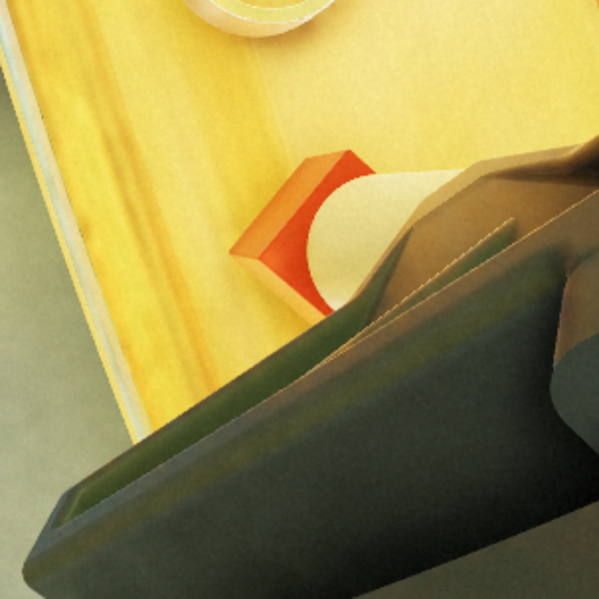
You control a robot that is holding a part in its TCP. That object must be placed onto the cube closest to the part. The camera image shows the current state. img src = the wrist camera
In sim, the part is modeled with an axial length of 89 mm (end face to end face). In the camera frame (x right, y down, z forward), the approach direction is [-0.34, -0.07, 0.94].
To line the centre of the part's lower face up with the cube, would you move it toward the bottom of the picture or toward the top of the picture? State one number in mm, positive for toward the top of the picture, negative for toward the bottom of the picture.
-0.5

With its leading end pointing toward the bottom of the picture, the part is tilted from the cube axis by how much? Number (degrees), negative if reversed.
-1

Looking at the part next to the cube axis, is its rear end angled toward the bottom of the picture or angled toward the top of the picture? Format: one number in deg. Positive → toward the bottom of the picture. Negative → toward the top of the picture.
1

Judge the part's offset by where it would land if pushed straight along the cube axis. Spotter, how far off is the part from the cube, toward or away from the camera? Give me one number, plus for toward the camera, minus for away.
-3.0 mm

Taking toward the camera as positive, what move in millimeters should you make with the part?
3.0 mm
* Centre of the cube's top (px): (359, 250)
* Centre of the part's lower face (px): (377, 249)
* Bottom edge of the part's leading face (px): (371, 324)
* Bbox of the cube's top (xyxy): [257, 146, 454, 353]
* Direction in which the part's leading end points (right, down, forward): [-0.34, -0.09, 0.94]
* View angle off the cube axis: 19°
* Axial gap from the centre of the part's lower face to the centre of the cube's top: 2.2 mm
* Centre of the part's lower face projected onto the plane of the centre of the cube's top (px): (373, 249)
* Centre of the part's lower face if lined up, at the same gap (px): (363, 251)
